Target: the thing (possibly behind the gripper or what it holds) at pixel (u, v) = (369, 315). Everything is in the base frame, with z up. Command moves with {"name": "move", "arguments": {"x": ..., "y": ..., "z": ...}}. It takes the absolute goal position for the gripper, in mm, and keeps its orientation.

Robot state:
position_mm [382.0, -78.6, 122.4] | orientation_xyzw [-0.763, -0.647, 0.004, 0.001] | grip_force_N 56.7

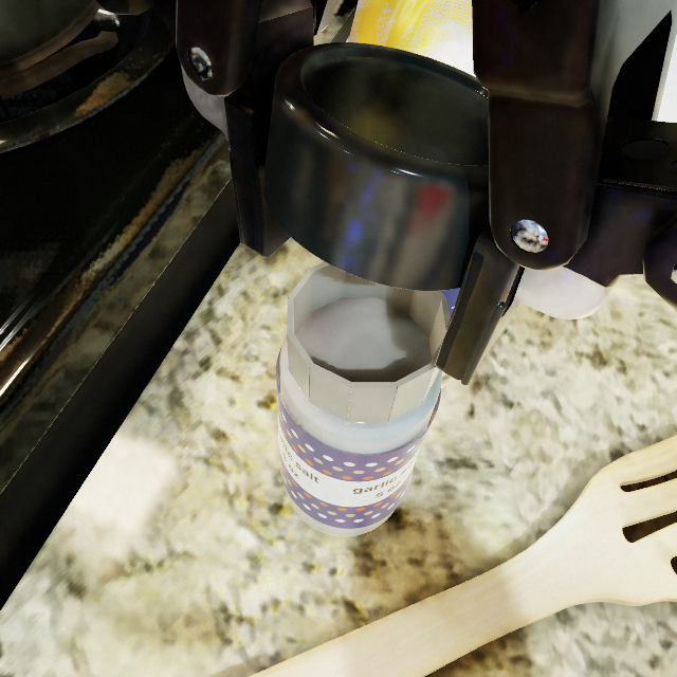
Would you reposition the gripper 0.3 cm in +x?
{"name": "move", "arguments": {"x": 385.0, "y": -78.6, "z": 122.4}}
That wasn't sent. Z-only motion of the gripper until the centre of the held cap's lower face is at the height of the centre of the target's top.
{"name": "move", "arguments": {"x": 382.0, "y": -78.6, "z": 86.0}}
